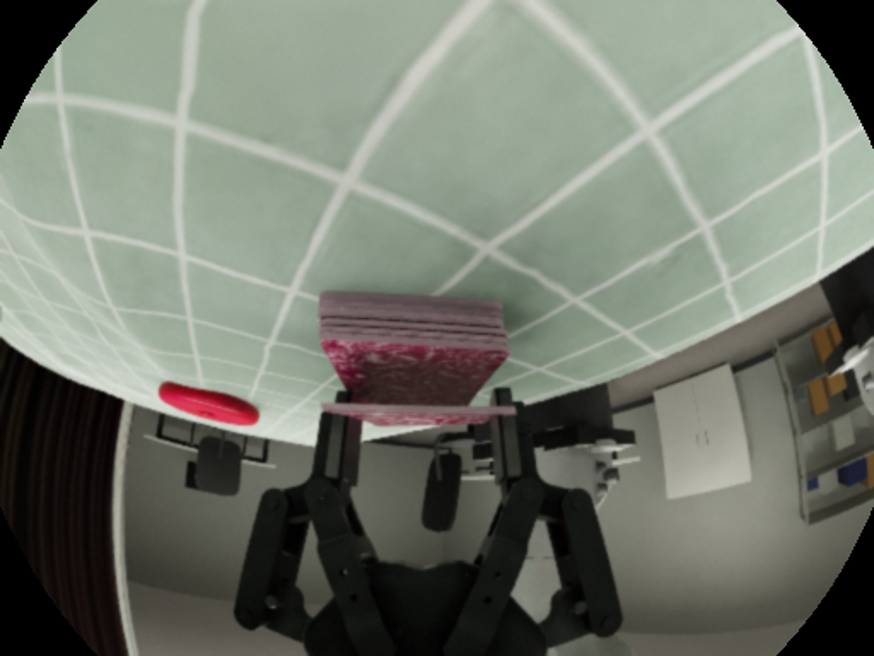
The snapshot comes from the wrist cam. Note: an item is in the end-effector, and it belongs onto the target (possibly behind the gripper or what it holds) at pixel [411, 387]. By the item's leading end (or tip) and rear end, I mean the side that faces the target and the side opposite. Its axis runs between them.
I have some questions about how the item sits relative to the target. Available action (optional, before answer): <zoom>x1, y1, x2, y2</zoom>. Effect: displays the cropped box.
<zoom>290, 200, 660, 570</zoom>
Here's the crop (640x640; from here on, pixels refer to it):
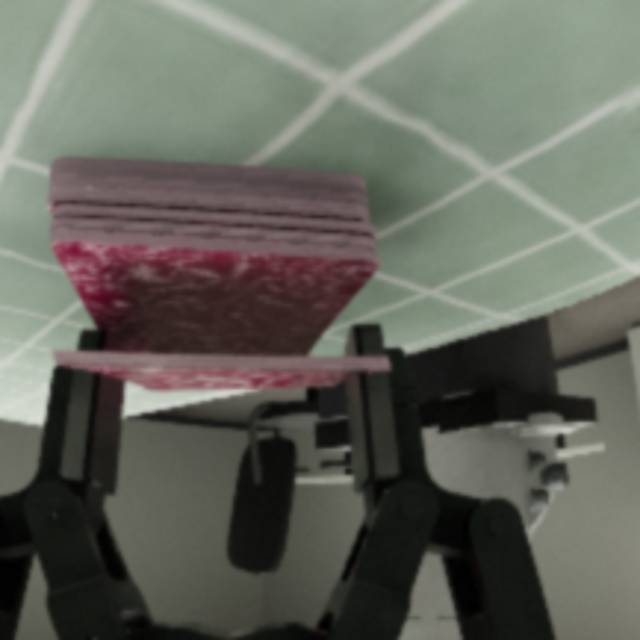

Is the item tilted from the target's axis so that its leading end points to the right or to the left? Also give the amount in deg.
Left, 1 degree

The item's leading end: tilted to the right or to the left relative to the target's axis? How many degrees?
Left, 1 degree
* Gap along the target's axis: 9.8 mm

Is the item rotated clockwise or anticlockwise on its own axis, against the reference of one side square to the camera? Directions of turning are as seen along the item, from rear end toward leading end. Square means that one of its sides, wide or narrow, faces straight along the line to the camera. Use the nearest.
Anticlockwise
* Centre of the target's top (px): x=209, y=324

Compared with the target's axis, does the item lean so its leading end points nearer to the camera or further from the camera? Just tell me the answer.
Nearer

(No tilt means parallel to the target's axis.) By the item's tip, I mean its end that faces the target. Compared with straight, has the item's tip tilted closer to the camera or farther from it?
Closer to the camera.
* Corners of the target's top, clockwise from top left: x=42, y=237, x=387, y=253, x=299, y=367, x=112, y=359
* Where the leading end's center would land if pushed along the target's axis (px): x=231, y=329

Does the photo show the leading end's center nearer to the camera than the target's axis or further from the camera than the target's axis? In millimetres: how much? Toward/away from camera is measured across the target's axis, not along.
Hard to tell from this view: somewhere between 6.0 mm nearer and 5.0 mm further. I'd look again from closer, or from another side.

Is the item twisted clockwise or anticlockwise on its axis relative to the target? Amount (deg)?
Anticlockwise, 7 degrees
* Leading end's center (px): x=231, y=368
